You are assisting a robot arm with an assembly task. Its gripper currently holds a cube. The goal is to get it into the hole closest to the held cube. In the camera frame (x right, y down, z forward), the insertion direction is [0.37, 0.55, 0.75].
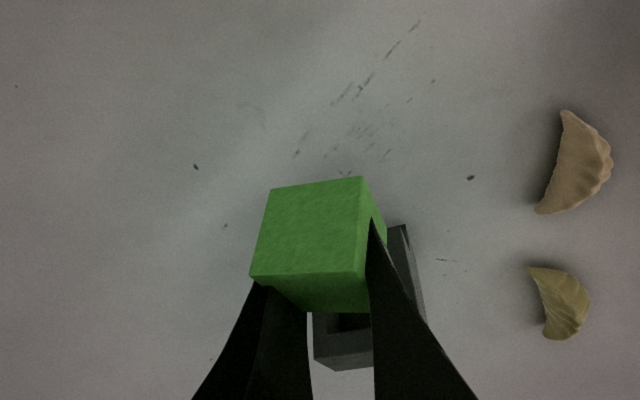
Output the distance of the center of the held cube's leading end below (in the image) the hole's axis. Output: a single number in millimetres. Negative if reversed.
5.0
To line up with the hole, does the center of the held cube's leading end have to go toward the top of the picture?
Yes
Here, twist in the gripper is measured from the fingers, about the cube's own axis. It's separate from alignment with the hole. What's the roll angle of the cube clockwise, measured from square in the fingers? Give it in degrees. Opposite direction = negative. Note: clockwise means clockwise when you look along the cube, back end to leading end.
10
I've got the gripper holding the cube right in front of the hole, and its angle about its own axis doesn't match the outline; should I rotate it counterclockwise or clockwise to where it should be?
Rotate it 10° counterclockwise.
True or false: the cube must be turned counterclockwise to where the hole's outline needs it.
True
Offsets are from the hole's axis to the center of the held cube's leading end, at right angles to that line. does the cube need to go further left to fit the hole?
yes
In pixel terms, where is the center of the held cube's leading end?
(342,269)
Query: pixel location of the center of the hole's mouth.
(359,291)
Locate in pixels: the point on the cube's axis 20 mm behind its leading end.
(323,244)
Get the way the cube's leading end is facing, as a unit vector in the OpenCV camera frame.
[0.37, 0.57, 0.74]
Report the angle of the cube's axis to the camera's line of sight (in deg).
31
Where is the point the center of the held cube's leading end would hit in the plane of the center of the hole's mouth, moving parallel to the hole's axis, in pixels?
(367,301)
